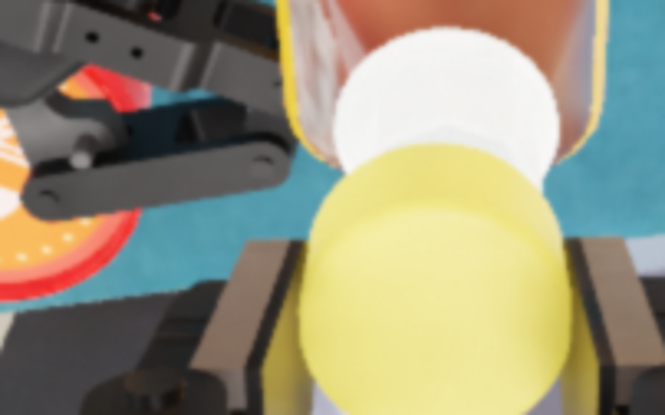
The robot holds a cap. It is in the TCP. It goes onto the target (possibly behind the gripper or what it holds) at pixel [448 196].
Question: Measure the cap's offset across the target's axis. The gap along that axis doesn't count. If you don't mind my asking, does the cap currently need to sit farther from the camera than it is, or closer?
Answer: farther

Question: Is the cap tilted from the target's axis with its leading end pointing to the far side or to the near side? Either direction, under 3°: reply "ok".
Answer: far side

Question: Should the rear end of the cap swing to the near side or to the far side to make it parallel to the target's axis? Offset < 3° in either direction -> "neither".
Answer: far side

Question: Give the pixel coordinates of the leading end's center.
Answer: (435, 260)

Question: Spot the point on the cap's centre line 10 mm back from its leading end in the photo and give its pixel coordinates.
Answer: (436, 299)

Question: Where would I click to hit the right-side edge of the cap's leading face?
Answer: (563, 258)

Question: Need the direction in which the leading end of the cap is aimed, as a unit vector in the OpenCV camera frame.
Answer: [-0.05, -0.37, 0.93]

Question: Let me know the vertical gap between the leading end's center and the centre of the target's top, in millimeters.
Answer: 20

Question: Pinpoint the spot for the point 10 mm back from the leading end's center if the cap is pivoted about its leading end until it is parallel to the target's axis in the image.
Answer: (436, 312)

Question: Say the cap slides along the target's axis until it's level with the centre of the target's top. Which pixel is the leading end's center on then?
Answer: (435, 171)
